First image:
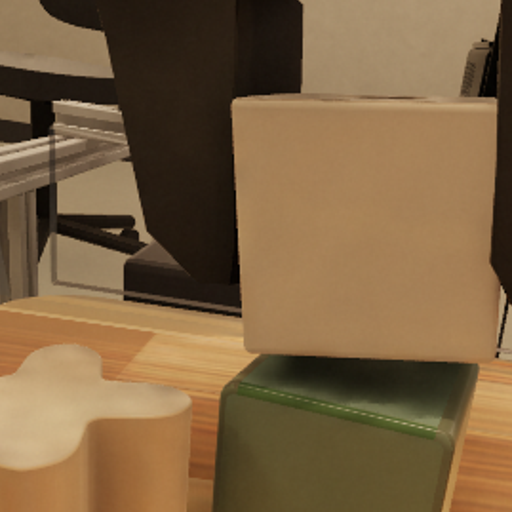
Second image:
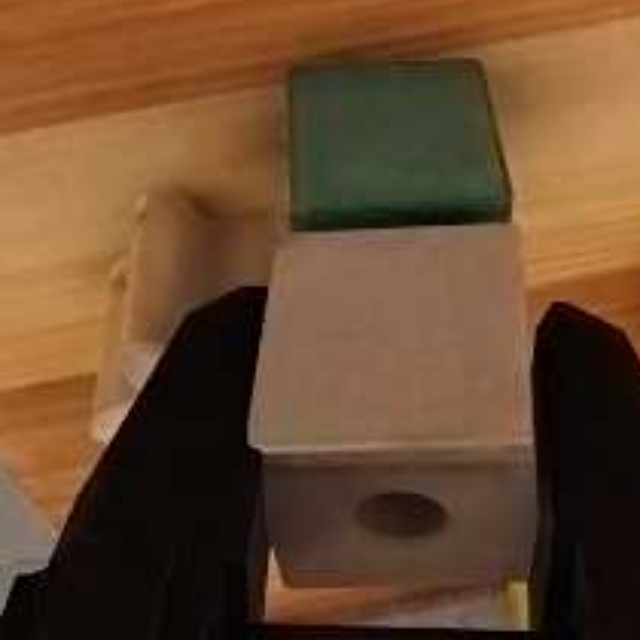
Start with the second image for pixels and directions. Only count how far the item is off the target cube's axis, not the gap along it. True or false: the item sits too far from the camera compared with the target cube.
False
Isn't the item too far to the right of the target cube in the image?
Yes
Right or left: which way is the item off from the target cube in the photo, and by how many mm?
Right, 0.8 mm
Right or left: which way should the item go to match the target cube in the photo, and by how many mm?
Left, 0.8 mm
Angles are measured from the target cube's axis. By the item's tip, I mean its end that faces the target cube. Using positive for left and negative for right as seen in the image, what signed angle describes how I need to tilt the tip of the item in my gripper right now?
8°
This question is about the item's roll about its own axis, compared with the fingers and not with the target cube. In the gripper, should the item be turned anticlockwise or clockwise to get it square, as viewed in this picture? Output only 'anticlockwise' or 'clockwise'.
clockwise
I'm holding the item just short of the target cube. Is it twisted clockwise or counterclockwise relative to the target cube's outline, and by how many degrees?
Counterclockwise, 8 degrees.
